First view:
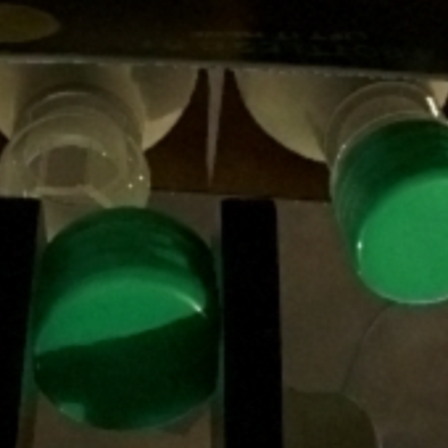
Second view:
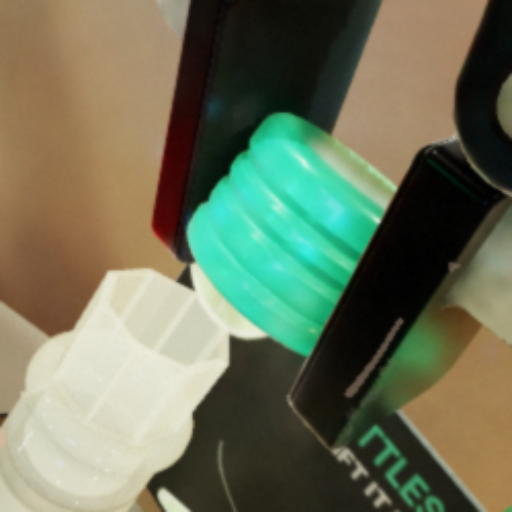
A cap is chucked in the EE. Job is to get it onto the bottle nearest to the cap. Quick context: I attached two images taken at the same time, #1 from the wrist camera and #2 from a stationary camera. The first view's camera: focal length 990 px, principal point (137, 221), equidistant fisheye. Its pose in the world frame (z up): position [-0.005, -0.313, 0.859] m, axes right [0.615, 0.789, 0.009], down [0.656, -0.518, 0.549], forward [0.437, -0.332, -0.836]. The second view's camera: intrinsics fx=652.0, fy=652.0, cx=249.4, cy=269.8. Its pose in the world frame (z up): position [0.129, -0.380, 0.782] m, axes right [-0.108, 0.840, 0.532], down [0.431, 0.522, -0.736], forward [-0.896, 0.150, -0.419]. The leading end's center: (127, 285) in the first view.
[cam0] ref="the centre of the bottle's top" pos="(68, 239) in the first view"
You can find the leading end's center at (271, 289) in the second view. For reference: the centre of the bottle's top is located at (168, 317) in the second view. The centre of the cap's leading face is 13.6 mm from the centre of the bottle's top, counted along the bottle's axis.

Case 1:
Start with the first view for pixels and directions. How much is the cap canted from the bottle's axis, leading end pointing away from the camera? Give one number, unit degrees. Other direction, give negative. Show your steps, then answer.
If it were straight, the cap would be seen about 37° from end-on
It's seen about 32° from end-on
Its back end leans 37 - 32 = 5° closer to the camera, so its leading end points farther from the camera
Answer: 5
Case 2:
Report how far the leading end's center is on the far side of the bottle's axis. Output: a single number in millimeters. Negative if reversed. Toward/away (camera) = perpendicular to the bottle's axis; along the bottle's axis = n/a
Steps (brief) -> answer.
The first view: leading end at (127, 285), bottle at (68, 239)
The second view: leading end at (271, 289), bottle at (168, 317)
Let g be the gap along the axis, d the offset away from the first view's camera, and s the offset to the right in the first view
s ≈ 8.8 mm
In the first view it looks 5.6 mm out along the axis: 0.57 g + 0.82 d - 0.04 s = 5.6
In the second view it looks 9.7 mm out along the axis: 0.85 g - 0.43 d - 0.31 s = 9.7
Solving: g = 13.5 mm, d = -2.1 mm
Answer: -2.1
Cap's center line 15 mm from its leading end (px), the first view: (127, 347)
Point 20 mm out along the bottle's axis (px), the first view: (60, 323)
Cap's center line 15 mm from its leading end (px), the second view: (350, 193)
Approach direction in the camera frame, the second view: [-0.53, 0.74, 0.42]
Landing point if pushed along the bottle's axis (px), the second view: (214, 365)
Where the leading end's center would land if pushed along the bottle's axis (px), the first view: (127, 230)
